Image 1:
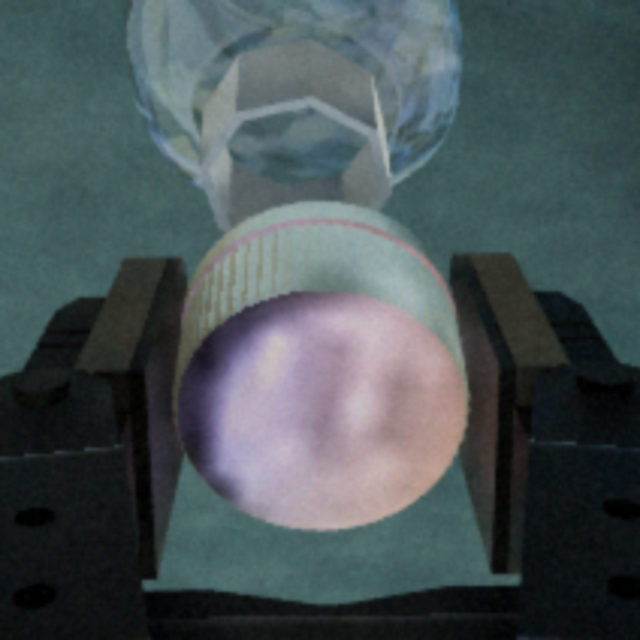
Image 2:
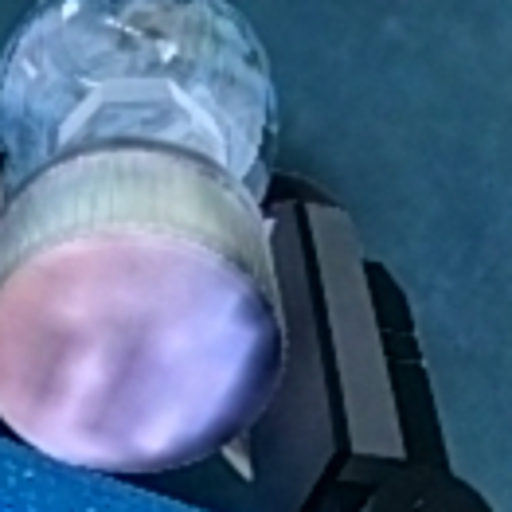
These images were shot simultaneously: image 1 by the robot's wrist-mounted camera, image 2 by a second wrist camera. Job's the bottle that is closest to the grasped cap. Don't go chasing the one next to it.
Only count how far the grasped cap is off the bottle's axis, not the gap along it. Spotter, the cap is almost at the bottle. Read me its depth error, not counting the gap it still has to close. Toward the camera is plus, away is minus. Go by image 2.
+0.8 mm
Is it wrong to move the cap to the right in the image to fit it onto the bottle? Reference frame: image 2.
No
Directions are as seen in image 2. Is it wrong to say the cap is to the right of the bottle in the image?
Yes
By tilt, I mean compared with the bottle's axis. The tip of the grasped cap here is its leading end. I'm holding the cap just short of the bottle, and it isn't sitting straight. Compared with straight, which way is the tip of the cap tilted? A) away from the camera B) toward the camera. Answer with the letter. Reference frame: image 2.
B
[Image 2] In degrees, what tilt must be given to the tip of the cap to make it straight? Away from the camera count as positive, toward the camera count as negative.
+9°
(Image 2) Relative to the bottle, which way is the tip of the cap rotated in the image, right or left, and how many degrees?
Right, 2 degrees
